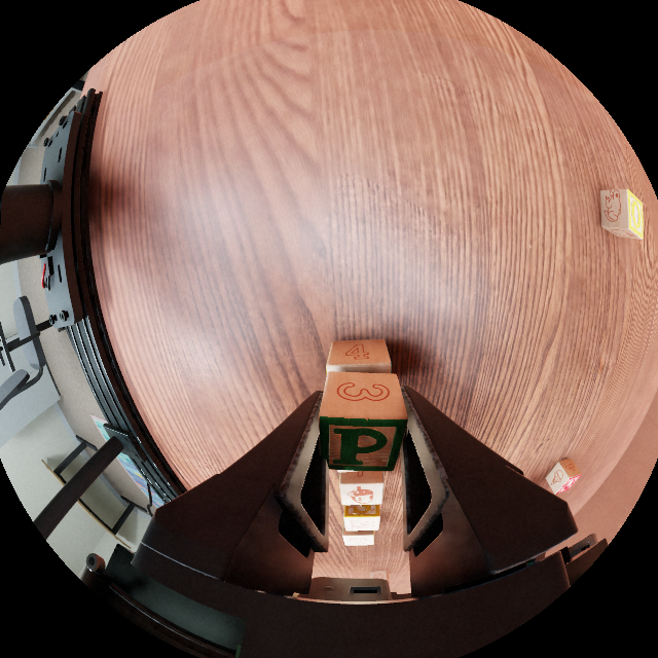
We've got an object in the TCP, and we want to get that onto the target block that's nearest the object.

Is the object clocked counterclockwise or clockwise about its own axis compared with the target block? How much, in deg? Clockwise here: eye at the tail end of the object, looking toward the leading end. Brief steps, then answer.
Across its leading end, its midline runs from [327, 397] to [392, 400]
Matched to the target block, that would run from [327, 400] to [392, 397]
So it's rolled about 5° clockwise
Final answer: 5 degrees clockwise

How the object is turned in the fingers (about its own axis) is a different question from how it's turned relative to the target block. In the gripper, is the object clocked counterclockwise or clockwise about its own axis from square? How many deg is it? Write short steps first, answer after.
Across its leading end, its midline runs from [327, 397] to [392, 400]
Square in the fingers, that would run from [327, 400] to [392, 397]
So it's rolled about 6° clockwise
Final answer: 6 degrees clockwise

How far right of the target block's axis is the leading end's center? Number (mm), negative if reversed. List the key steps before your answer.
Leading end at [360, 399], target block at [359, 392]
Gap along the axis ≈ 5.1 mm
Pushed straight on, it lands at [360, 393]
Its miss has a component of 0.3 px right
Scale that way ≈ 2.12 px/mm
Offset = 0.3 / 2.12 = 0.1 mm
Final answer: +0.1

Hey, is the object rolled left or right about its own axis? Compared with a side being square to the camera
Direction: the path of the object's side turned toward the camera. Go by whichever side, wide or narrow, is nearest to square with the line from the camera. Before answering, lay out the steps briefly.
Across its leading end, its midline runs from [327, 397] to [392, 400]
Square to the camera, that would run from [327, 399] to [392, 398]
So it's rolled about 5° right
Final answer: right

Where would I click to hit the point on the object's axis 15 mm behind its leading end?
[360, 421]

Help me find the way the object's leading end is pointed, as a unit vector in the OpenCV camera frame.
[0.10, -0.36, 0.93]

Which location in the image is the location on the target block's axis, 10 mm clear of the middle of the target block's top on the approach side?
[359, 405]

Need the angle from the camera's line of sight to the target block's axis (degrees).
34

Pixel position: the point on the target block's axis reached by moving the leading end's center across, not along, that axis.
[359, 398]
